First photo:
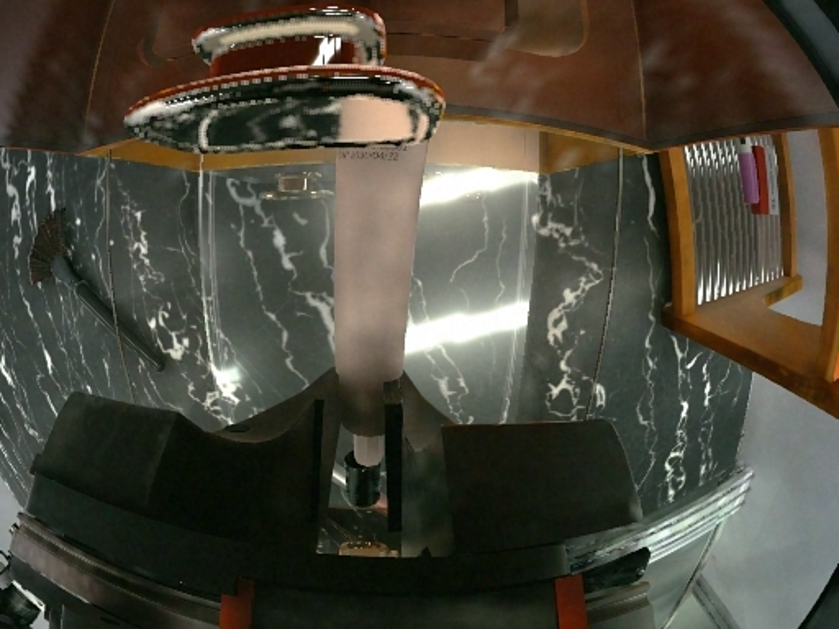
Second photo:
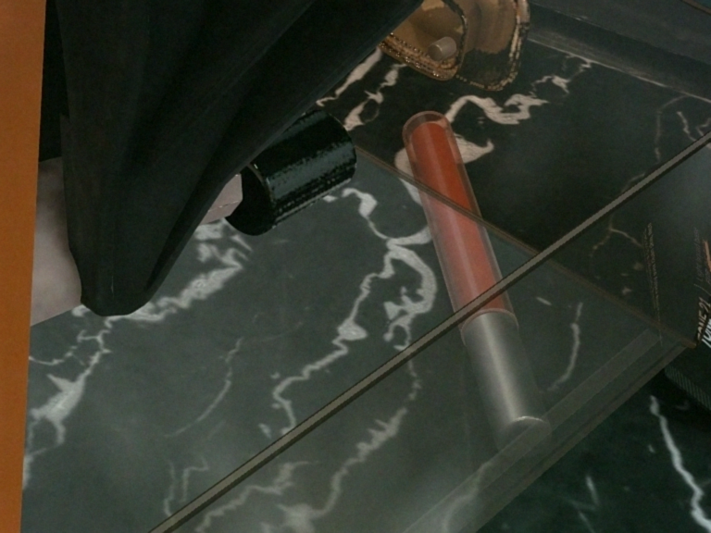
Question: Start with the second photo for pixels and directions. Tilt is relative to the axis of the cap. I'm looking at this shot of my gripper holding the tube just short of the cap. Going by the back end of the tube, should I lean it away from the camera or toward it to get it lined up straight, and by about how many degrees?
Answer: Away from the camera, 7°

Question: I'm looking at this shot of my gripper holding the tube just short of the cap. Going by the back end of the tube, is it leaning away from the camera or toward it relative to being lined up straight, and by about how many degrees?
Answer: Toward the camera, 7°

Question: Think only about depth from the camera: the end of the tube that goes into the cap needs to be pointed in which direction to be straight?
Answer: Toward the camera

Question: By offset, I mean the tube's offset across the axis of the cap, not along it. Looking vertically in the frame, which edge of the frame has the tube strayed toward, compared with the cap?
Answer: The top edge

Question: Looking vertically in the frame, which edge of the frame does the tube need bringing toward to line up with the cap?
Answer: The bottom edge

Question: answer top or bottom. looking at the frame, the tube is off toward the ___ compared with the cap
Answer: top

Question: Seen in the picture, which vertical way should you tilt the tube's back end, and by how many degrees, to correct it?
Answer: Down, 7°

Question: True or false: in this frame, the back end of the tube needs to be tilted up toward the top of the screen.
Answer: False
